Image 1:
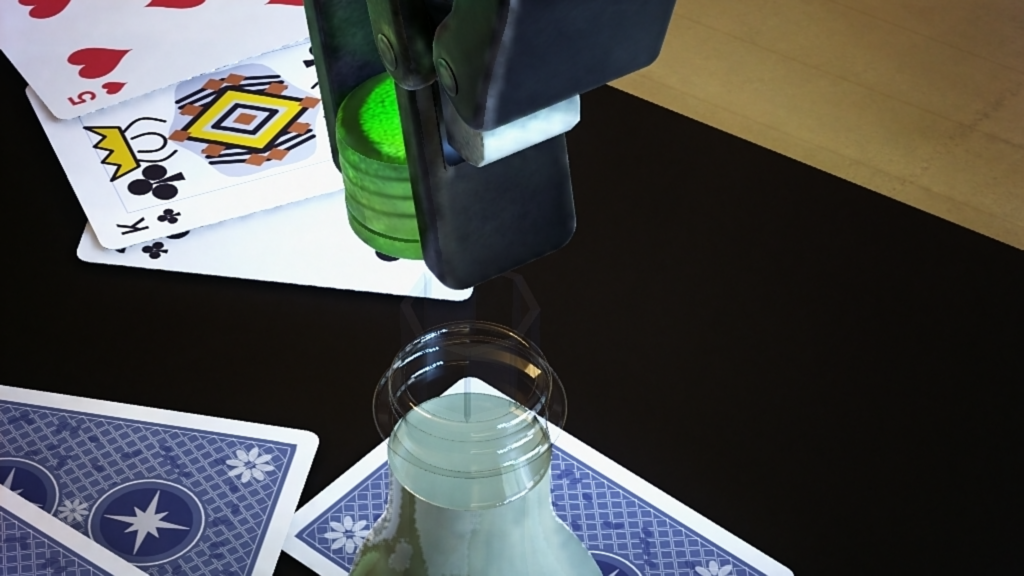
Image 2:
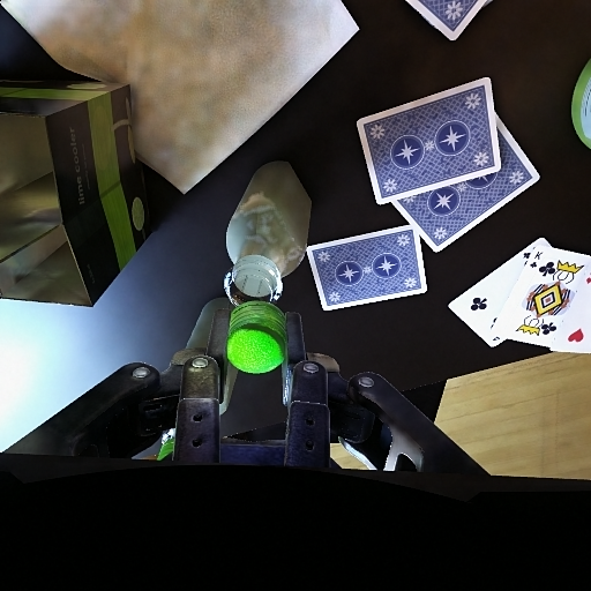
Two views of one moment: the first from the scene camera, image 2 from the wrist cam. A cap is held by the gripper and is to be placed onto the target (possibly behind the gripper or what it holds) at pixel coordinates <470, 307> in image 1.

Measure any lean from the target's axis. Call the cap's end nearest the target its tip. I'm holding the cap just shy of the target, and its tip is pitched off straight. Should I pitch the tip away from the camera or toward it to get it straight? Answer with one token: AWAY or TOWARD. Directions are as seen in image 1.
AWAY
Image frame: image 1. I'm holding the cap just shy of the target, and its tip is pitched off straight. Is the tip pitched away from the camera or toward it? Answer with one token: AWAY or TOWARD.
TOWARD
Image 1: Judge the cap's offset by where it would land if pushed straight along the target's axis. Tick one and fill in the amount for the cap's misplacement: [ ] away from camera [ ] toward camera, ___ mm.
Away from camera, 5.4 mm
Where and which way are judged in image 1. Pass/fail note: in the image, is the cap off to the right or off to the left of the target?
Off to the left
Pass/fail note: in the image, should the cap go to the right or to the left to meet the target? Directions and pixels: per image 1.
To the right
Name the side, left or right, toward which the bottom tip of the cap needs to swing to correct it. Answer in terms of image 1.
left
